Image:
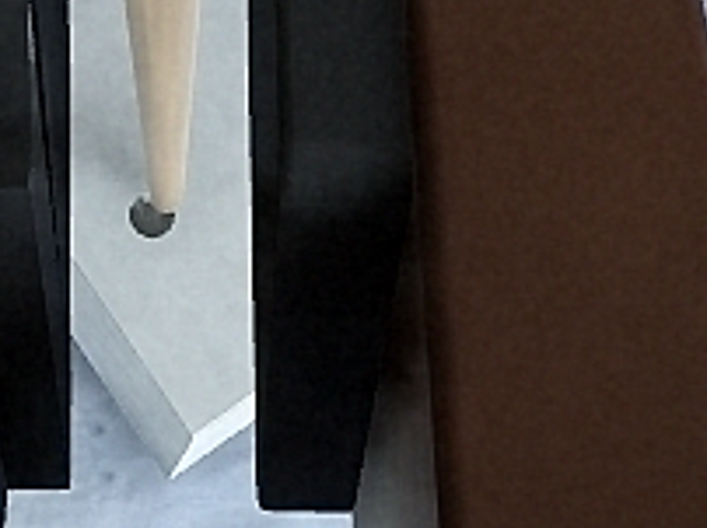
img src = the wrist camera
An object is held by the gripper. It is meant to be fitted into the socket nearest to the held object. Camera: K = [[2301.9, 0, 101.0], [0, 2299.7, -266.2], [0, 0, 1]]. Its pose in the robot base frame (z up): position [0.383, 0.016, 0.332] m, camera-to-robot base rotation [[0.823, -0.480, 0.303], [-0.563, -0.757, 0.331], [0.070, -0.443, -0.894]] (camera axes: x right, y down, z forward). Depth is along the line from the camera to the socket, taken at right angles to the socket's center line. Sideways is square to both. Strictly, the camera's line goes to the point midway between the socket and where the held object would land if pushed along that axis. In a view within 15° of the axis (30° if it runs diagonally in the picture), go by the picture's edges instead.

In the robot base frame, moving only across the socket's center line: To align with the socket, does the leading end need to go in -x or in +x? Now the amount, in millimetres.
2.3 mm -x
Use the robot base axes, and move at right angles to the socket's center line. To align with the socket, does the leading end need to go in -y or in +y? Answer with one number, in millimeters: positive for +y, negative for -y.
-0.4
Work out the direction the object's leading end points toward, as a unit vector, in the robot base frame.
[0.14, 0.03, -0.99]
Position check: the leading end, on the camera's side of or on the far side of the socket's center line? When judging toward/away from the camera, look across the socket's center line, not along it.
Far side
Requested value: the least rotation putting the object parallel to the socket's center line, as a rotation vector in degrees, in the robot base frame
[-2, 8, 0]
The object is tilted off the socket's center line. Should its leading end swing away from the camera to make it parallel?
No
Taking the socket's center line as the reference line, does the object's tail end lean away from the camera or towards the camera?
Towards
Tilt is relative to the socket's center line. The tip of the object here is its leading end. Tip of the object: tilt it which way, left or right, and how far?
3° to the left
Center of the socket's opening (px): (152, 215)
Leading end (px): (166, 197)
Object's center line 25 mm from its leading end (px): (166, 164)
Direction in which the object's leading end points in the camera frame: [0.03, 0.35, 0.94]
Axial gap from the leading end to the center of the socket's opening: 3.3 mm
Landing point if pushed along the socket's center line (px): (164, 203)
